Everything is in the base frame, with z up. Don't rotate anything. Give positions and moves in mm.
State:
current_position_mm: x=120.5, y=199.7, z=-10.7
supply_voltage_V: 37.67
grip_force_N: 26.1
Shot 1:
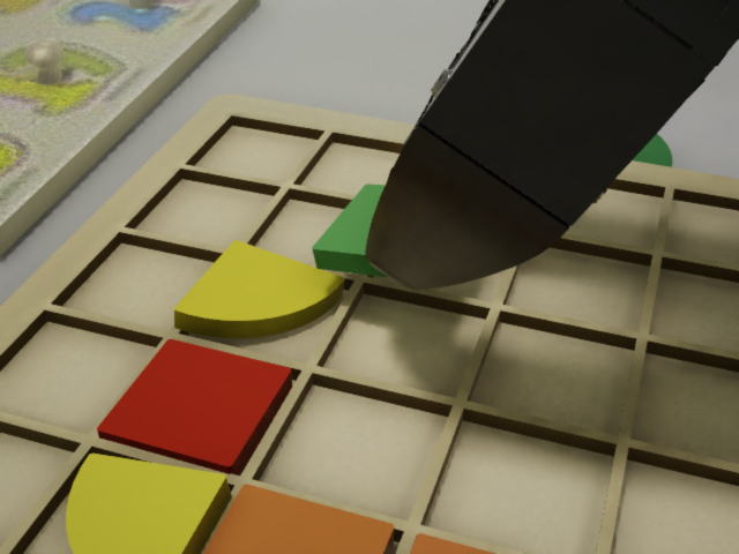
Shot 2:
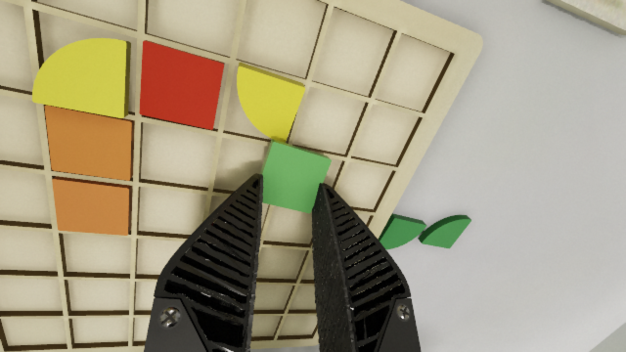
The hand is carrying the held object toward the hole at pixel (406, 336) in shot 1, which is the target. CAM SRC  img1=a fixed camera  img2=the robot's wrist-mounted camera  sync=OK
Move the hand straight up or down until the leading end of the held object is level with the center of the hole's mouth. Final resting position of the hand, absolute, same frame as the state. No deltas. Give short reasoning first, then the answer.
Now at x=120.5, y=199.7, z=-10.7
Move by x=0.0, y=0.0, z=-11.0
x: 120.5 + 0.0 = 120.5
y: 199.7 + 0.0 = 199.7
z: -10.7 - 11.0 = -21.7
=> x=120.5, y=199.7, z=-21.7
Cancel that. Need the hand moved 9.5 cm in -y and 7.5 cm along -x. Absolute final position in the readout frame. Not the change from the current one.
x=45.5, y=104.7, z=-10.7
